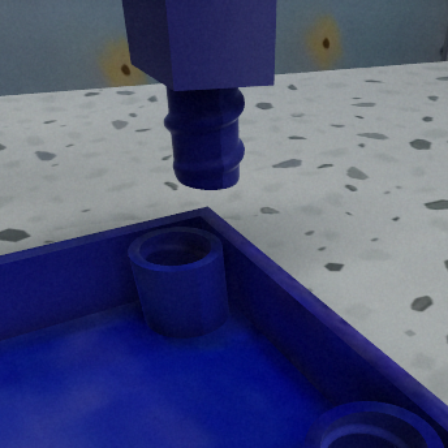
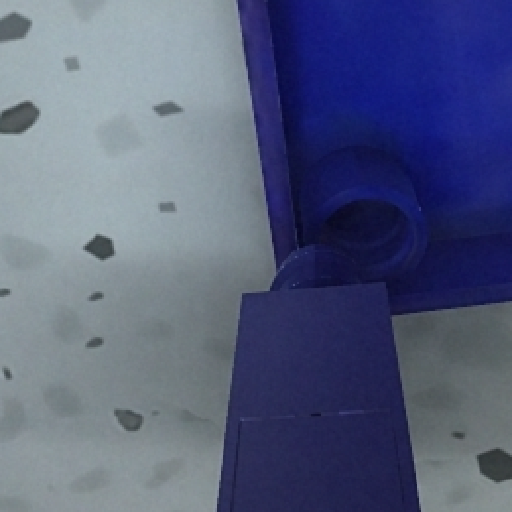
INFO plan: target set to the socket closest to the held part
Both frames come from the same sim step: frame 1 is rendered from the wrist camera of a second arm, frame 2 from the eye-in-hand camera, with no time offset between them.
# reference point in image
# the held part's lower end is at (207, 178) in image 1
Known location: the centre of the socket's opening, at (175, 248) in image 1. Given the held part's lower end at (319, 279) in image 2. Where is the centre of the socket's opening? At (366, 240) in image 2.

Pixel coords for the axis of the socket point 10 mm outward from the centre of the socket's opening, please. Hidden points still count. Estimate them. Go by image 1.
(170, 217)

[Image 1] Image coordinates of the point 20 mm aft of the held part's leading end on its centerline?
(202, 99)

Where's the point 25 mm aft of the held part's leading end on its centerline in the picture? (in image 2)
(321, 344)

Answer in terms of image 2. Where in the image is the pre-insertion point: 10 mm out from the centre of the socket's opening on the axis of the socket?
(371, 260)

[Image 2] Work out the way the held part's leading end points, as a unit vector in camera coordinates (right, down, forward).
[0.03, -0.40, 0.92]

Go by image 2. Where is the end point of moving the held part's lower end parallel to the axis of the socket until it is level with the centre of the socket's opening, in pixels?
(313, 237)

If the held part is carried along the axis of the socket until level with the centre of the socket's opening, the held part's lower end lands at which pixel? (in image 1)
(214, 241)

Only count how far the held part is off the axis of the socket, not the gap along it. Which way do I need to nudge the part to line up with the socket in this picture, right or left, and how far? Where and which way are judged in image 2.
Right, 13.6 mm

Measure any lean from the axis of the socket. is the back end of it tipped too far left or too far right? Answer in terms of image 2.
left

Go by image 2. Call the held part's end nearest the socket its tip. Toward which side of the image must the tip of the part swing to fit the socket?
Left

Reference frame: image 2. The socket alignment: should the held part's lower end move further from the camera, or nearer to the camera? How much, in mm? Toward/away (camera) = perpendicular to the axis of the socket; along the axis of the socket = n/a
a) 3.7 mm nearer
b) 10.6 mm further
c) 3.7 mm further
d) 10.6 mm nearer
c

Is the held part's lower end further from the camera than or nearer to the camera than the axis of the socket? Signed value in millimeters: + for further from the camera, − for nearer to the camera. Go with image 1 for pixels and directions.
2.5

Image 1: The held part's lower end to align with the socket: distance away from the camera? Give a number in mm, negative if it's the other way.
-2.5
